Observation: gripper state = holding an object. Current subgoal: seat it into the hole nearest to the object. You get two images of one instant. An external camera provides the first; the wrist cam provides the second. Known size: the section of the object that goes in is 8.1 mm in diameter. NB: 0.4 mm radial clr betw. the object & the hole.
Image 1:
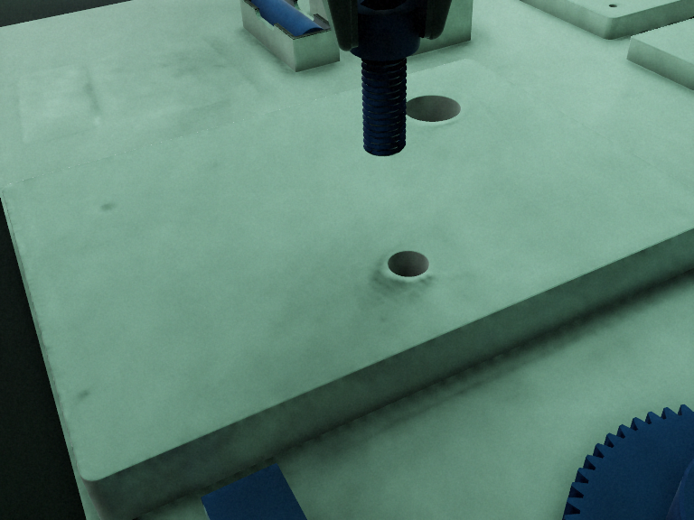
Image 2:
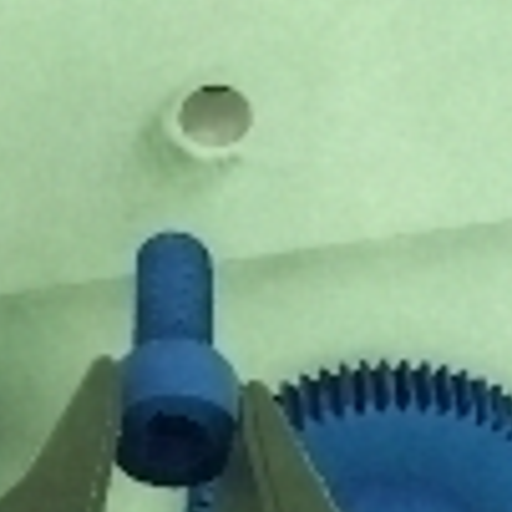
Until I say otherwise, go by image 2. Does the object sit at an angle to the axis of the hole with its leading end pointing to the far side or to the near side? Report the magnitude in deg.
near side, 0.6 degrees

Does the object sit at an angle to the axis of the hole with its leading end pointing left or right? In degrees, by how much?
left, 0.1 degrees
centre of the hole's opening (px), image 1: (408, 263)
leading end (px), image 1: (384, 146)
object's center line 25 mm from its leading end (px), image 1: (383, 19)
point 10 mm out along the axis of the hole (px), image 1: (408, 226)
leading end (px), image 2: (173, 261)
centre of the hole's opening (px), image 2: (215, 117)
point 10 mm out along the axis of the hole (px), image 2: (217, 160)
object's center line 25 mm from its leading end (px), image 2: (174, 421)
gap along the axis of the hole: 30 mm
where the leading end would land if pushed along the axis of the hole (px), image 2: (174, 116)
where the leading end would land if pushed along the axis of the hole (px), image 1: (386, 267)
